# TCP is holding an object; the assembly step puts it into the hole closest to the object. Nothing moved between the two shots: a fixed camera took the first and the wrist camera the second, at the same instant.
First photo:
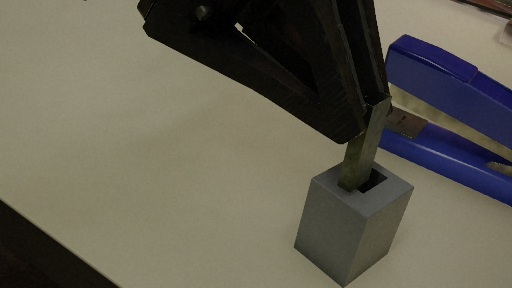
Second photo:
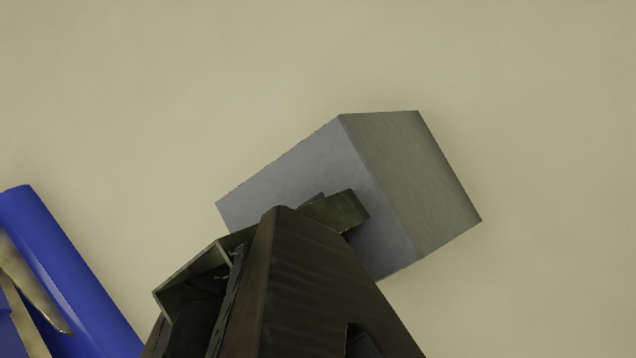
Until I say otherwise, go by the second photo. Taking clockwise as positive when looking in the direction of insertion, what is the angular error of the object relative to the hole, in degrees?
-4.3°
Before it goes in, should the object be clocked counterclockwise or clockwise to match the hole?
clockwise
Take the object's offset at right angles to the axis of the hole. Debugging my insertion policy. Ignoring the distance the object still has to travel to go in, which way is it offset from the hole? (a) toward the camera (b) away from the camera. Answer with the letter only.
a
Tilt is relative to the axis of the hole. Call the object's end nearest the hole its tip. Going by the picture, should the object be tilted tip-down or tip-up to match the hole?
tip-down
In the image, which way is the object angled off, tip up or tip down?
Tip up
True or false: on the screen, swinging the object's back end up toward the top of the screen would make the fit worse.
False
